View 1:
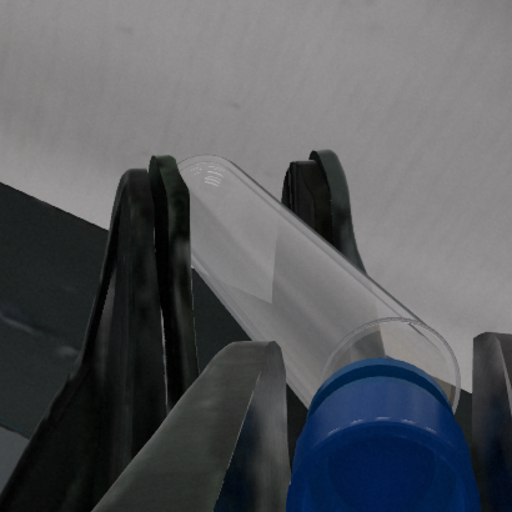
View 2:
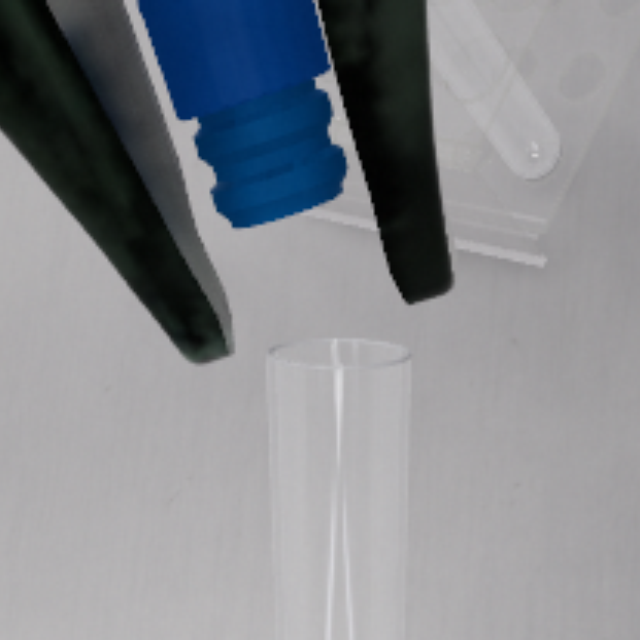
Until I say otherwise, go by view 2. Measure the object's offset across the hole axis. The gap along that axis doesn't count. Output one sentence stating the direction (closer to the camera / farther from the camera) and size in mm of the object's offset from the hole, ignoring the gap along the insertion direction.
The object is 2 mm farther from the camera.
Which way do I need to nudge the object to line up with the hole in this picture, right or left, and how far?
Right, 4 mm
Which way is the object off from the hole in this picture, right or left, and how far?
Left, 4 mm
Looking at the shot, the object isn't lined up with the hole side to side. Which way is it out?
Left
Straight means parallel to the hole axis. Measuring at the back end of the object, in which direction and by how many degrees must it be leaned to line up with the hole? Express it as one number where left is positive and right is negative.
-16°
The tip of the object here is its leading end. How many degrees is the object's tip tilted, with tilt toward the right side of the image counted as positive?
16°
